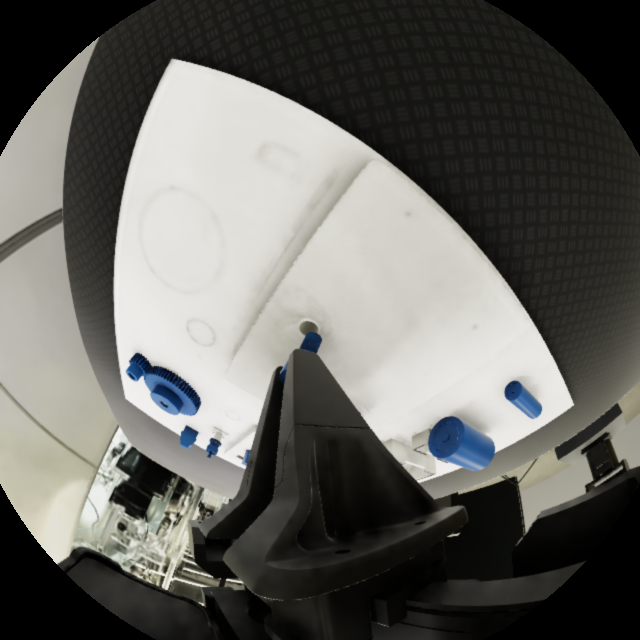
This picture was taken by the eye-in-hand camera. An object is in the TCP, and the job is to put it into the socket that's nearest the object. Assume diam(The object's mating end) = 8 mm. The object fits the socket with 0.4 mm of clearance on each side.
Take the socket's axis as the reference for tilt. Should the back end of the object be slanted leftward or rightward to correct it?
It should be slanted rightward.
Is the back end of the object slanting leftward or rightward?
It slants leftward.
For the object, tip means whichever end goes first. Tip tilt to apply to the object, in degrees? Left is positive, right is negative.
+5.5°
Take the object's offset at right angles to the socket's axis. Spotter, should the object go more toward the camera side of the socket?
Yes
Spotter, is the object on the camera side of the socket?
No
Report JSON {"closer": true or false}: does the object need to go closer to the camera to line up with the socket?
{"closer": true}
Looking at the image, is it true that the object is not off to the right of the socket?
No
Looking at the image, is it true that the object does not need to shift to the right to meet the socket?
Yes
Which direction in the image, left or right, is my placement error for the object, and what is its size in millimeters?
Right, 3.5 mm
